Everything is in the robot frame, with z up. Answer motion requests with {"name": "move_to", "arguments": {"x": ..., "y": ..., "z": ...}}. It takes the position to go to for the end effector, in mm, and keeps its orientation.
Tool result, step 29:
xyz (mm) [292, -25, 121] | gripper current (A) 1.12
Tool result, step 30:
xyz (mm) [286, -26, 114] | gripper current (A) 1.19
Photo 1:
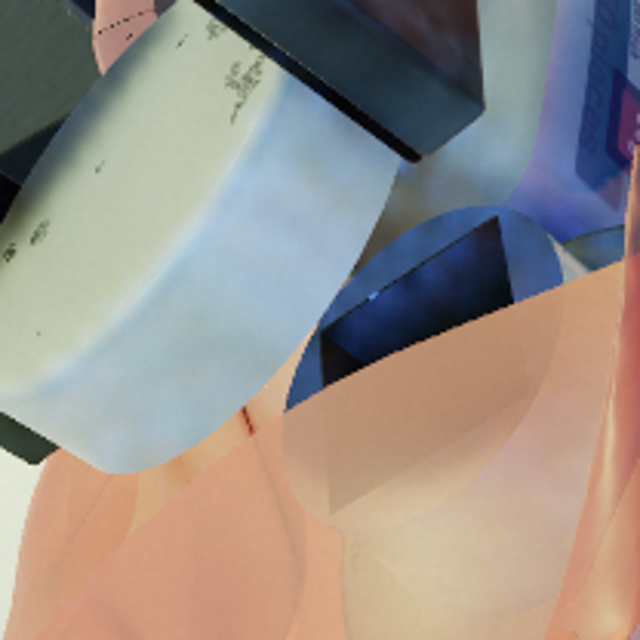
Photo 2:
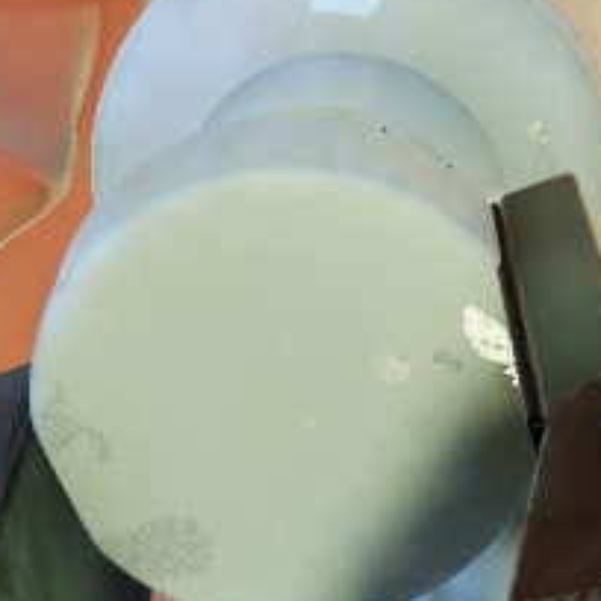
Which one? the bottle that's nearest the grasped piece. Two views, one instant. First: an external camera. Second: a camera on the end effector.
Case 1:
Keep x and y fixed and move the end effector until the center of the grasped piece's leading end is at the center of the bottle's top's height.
{"name": "move_to", "arguments": {"x": 286, "y": -26, "z": 93}}
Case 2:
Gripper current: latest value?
1.19 A
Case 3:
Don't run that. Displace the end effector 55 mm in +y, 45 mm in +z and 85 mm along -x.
{"name": "move_to", "arguments": {"x": 201, "y": 29, "z": 159}}
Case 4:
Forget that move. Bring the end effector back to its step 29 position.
{"name": "move_to", "arguments": {"x": 292, "y": -25, "z": 121}}
